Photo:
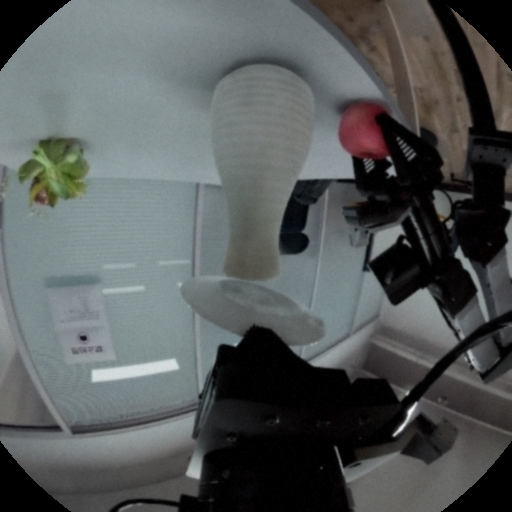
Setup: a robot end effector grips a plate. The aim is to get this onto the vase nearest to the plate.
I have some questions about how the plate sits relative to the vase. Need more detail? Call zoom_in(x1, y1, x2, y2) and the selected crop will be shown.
zoom_in(170, 220, 300, 350)
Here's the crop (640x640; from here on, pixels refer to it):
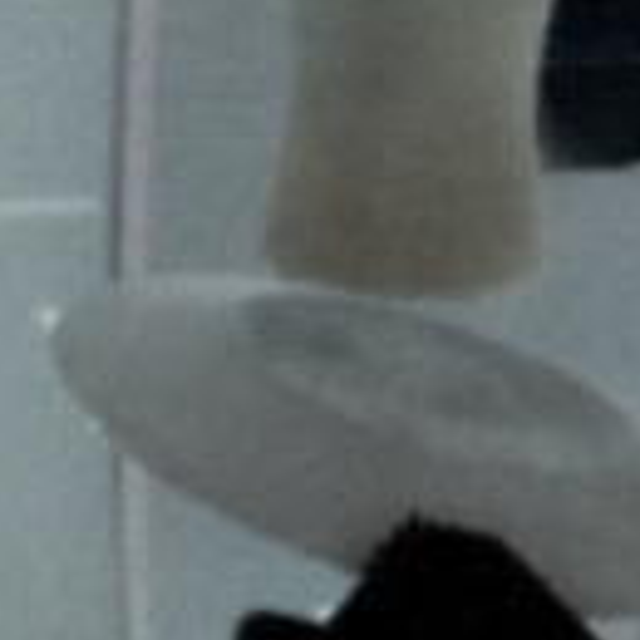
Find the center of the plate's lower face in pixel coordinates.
(436, 371)
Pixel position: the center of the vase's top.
(400, 254)
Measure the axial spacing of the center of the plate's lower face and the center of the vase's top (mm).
25
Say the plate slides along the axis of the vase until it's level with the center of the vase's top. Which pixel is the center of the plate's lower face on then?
(445, 258)
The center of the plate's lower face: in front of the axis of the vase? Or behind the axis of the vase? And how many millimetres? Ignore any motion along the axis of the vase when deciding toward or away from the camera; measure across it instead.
Can't tell exactly from this view: somewhere between 14 mm in front and 2 mm behind. I'd look again from closer, or from another side.
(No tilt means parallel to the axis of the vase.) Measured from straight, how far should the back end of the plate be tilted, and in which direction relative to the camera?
5°, away from the camera
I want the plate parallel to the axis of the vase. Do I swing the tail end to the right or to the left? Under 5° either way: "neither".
Right
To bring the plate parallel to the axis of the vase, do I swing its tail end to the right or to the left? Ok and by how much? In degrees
13° right
